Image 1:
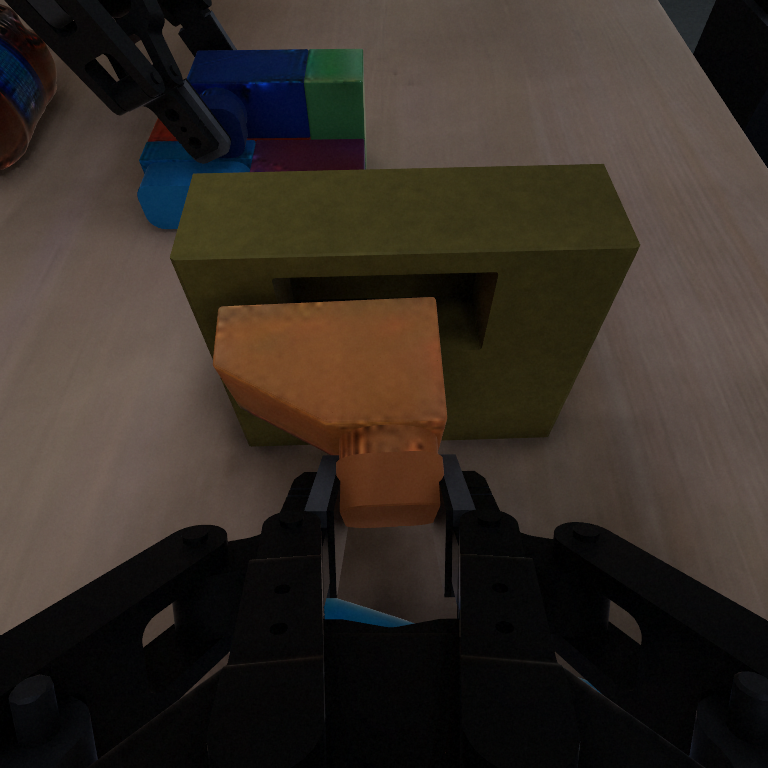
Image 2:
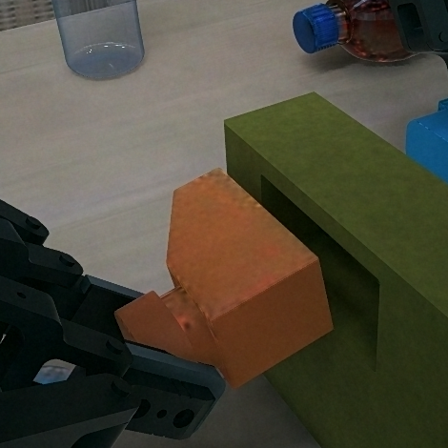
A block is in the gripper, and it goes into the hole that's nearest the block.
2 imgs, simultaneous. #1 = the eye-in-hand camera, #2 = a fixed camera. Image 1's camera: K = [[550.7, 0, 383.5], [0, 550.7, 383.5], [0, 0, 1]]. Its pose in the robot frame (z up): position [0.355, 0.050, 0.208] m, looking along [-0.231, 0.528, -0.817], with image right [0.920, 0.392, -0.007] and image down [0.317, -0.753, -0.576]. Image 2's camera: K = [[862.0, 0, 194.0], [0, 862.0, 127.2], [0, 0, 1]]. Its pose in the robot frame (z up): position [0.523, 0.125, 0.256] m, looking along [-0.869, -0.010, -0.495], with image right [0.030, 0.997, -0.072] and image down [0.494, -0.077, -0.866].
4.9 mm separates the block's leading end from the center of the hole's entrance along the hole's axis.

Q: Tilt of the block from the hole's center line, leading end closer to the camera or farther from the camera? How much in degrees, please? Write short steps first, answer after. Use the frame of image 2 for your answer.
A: If it were straight, the block would be seen about 67° from end-on
It's seen about 73° from end-on
Its tail end leans 73 - 67 = 6° farther from the camera, so its leading end points closer to the camera
Answer: Closer, 6°
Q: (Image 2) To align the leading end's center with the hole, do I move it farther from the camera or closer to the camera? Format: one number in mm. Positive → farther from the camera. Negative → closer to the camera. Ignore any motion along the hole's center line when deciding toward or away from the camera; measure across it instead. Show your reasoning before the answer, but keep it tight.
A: Image 2: leading end at (274, 243), hole at (314, 267)
Image 1: leading end at (332, 328), hole at (385, 317)
Let g be the gap along the axis, d the offset away from image 2's camera, and s the offset downward in image 2
s ≈ -11.8 mm
In image 2 it looks 9.2 mm out along the axis: 0.9 g + 0.43 d + 0.01 s = 9.2
In image 1 it looks -16.4 mm across the axis (right is positive): -0.75 d + 0.66 s = -16.4
Solving: g = 4.9 mm, d = 11.5 mm
Answer: -11.5
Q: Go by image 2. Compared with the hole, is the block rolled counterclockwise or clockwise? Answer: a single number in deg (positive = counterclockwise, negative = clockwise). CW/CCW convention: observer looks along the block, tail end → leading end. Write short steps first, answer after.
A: Across its leading end, its midline runs from (265, 207) to (282, 276)
Matched to the hole, that would run from (265, 207) to (282, 276)
So it's rolled about 0°
Answer: 0
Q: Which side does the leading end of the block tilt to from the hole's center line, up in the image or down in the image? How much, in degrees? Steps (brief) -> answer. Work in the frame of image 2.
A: Leading end at (274, 243)
50 mm back along its center line: (141, 318)
If it were straight, that would be at (134, 296)
The difference has a component of 23.1 px down in the image
At about 3.27 px/mm, that's 23.1 / 3.27 = 7.1 mm
Its tail end leans asin(7.1 / 50) = 8° that way, so its leading end points up in the image
Answer: Up, 8°
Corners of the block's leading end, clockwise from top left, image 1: (217, 304), (435, 295), (428, 349), (244, 357)
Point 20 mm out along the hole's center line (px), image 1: (388, 368)
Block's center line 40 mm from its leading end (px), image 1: (333, 455)
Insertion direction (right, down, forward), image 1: [-0.03, -0.82, 0.58]
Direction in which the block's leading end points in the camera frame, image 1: [-0.05, -0.91, 0.42]
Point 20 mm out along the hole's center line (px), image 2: (260, 289)
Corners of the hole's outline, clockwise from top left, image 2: (260, 173), (380, 281), (375, 373), (263, 256)
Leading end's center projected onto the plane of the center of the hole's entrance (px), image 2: (286, 238)
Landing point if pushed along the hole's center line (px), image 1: (332, 316)
